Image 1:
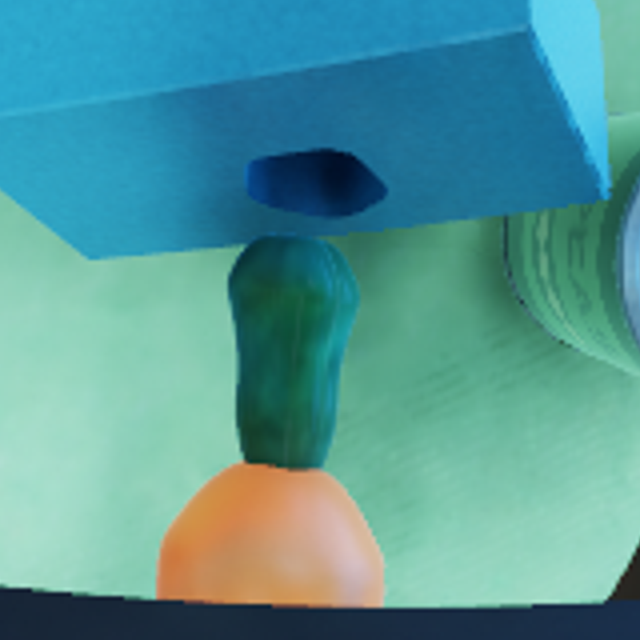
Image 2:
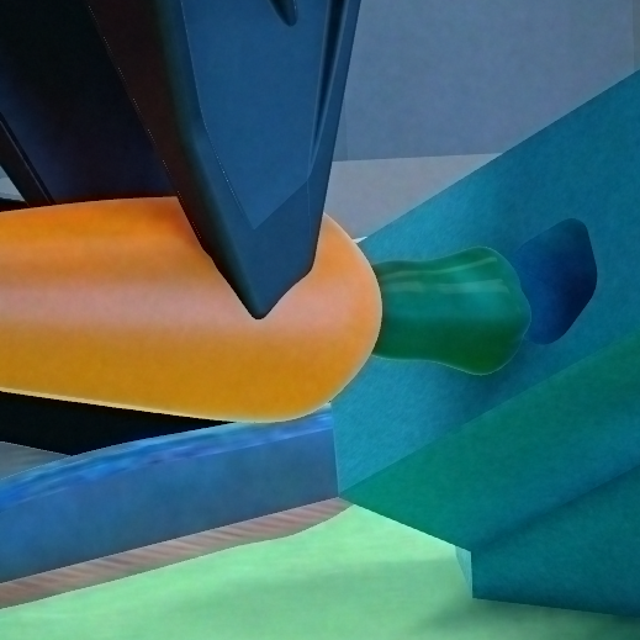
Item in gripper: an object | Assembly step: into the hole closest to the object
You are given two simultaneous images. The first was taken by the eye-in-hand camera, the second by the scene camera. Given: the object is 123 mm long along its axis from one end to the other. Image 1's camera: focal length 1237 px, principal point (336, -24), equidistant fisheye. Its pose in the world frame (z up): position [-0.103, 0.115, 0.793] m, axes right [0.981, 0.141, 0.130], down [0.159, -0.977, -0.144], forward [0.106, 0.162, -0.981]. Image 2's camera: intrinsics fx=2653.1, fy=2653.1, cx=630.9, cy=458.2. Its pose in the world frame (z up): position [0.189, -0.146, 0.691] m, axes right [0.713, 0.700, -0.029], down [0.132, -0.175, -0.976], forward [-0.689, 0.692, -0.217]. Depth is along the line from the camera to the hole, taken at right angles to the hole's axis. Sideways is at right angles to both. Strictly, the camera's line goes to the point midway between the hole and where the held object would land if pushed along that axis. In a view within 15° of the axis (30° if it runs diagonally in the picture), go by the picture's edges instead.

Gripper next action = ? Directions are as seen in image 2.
Swing the object's back end 17° toward the top of the picture and 8° away from the viewer, pivoting on its leading end. Move the object 6.7 mm toward the top of the picture. Then push it straight in.
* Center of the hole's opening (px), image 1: (315, 184)
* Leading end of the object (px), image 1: (295, 237)
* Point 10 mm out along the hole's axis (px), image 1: (309, 255)
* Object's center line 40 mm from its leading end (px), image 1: (274, 540)
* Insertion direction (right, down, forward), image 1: [0.06, -0.80, 0.60]
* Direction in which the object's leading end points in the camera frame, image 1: [0.06, -0.95, 0.32]
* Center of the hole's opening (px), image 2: (549, 281)
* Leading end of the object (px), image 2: (507, 312)
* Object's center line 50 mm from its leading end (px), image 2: (237, 301)
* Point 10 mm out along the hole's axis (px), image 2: (502, 257)
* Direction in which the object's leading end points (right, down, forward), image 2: [0.65, -0.01, 0.76]
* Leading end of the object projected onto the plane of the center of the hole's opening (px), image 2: (529, 324)
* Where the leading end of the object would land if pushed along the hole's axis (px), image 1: (298, 205)
